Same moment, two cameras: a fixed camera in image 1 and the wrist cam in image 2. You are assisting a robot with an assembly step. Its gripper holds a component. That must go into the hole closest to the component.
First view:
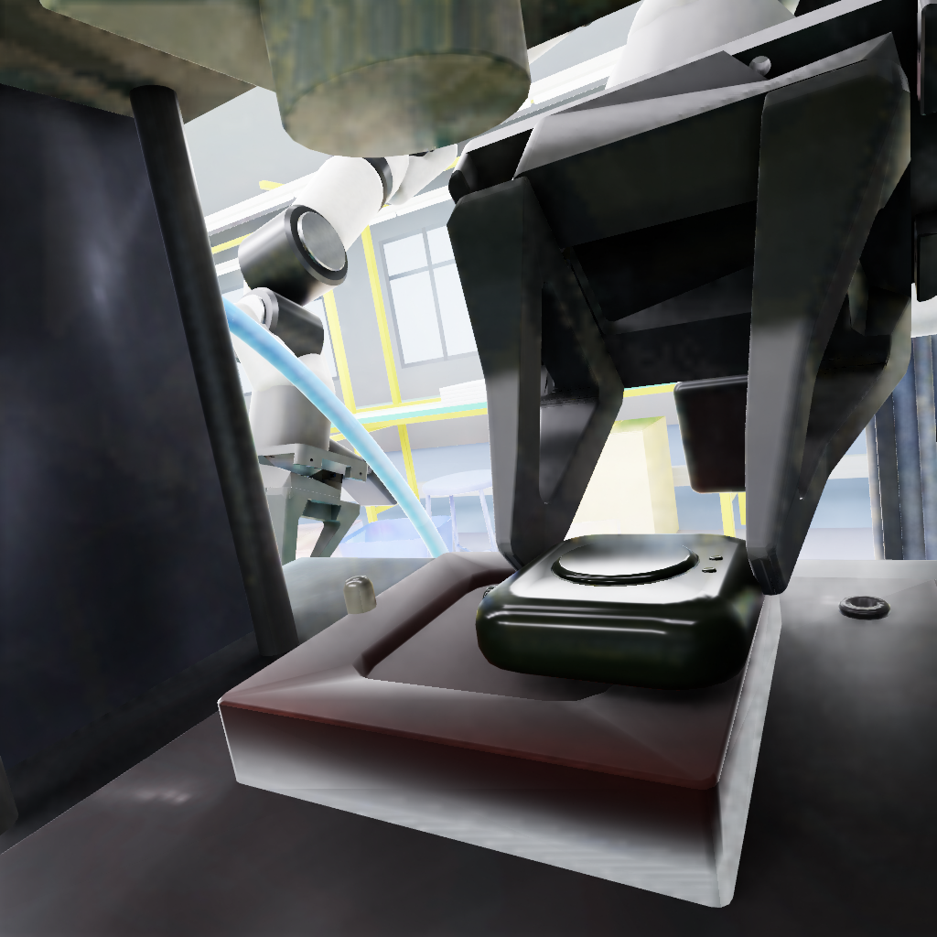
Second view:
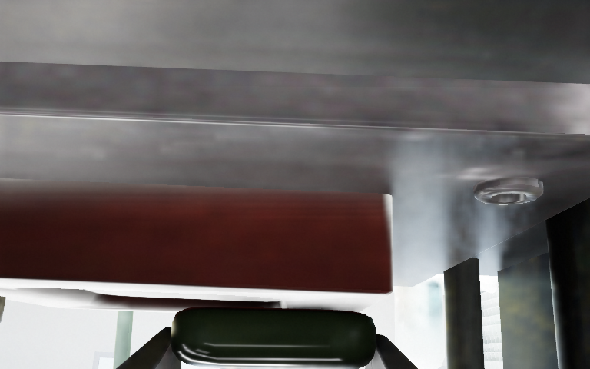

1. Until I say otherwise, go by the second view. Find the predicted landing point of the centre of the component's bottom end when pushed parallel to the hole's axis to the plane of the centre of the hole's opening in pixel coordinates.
[276, 309]
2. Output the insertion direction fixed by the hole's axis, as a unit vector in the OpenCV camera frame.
[0.04, -0.96, 0.28]
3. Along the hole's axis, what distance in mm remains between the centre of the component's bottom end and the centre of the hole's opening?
2 mm
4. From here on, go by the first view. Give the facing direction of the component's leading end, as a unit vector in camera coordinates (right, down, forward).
[0.13, 0.98, 0.13]
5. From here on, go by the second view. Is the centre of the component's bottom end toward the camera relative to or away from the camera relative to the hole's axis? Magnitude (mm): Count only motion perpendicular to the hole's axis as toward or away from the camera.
away, 2 mm
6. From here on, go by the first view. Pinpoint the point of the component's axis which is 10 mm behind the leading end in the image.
[623, 564]
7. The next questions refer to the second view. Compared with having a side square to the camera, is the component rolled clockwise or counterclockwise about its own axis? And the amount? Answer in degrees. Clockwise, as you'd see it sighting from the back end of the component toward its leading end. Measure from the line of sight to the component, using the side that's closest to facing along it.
counterclockwise, 2°
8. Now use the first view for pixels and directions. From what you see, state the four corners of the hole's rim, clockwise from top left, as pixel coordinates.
[331, 674], [475, 567], [682, 570], [603, 707]
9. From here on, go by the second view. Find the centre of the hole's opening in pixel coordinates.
[172, 303]
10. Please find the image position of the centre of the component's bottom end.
[276, 319]
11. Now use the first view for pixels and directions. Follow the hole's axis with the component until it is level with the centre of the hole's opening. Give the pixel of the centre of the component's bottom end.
[631, 635]
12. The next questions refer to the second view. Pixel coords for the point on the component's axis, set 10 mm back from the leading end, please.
[274, 367]
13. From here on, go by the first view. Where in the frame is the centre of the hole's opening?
[521, 617]
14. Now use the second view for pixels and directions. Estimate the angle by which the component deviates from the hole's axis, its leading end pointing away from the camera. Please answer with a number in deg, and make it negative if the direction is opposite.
+3
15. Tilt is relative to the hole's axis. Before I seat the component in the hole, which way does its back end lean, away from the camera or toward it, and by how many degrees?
Toward the camera, by 3 degrees.
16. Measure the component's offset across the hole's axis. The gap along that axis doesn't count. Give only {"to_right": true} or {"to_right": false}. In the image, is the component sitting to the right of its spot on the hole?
{"to_right": true}
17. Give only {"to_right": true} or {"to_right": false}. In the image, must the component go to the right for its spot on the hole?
{"to_right": false}
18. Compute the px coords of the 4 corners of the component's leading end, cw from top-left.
[165, 304], [380, 309], [354, 329], [203, 325]
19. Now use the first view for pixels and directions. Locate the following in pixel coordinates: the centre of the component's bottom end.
[629, 623]
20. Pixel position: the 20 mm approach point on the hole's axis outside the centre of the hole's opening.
[504, 514]
